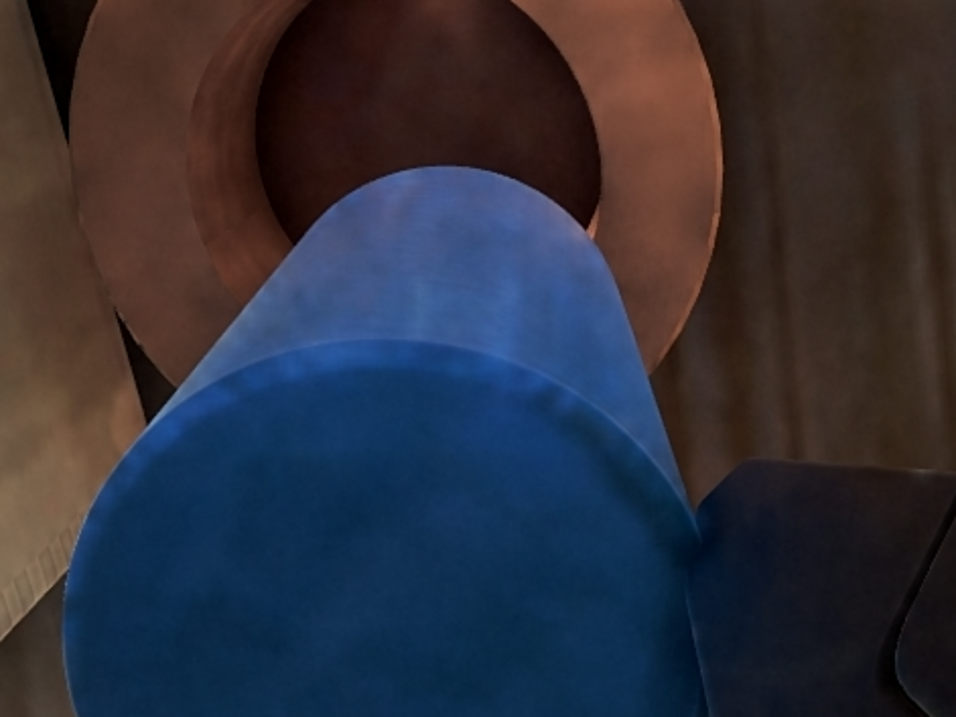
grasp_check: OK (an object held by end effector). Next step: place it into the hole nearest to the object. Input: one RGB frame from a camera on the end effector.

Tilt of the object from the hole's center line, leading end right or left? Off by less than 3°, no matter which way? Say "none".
Left
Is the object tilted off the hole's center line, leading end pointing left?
Yes
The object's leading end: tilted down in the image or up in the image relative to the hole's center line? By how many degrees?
Down, 1°
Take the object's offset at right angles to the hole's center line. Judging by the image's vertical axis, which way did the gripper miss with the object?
Down
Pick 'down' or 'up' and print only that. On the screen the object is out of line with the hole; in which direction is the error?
down
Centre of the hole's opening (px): (393, 179)
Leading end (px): (450, 343)
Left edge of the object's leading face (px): (273, 344)
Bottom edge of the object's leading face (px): (455, 508)
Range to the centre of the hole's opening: 12.3 cm
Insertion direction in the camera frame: [0.04, -0.35, 0.94]
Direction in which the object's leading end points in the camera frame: [-0.04, -0.33, 0.94]
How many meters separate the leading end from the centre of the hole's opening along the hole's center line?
Unclear when looking along the axis: roughly 0.0000 to 0.0090 m. A side view would help.
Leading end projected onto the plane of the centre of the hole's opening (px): (455, 331)
